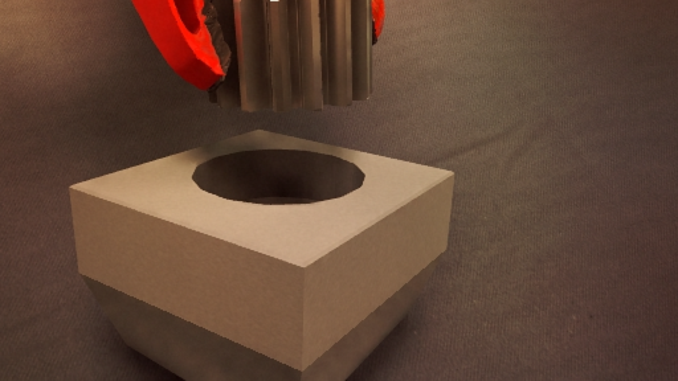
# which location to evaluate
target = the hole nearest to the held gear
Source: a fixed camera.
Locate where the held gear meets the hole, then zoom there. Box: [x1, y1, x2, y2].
[150, 0, 500, 350]
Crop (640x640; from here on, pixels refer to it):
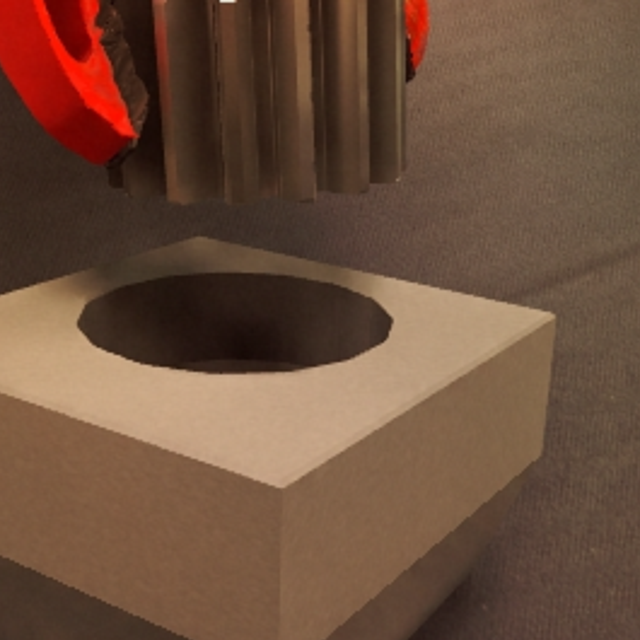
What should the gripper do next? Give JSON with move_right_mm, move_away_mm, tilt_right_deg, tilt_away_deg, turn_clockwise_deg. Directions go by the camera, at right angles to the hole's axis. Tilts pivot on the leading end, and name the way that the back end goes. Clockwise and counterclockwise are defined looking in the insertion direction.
{"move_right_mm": -2.9, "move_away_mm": -6.1, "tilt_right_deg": 4, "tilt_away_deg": -1, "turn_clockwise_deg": 0}
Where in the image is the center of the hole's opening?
(237, 316)
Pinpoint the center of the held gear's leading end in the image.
(258, 175)
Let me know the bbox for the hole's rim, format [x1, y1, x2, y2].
[78, 272, 391, 373]
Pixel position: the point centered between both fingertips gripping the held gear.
(258, 138)
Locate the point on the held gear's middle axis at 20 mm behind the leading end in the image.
(251, 31)
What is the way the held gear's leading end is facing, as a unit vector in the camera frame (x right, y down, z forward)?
[0.03, 0.94, 0.33]
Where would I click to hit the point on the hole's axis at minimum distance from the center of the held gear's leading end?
(238, 184)
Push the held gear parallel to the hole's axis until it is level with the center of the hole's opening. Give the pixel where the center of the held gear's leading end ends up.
(256, 303)
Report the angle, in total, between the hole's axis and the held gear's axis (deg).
4°
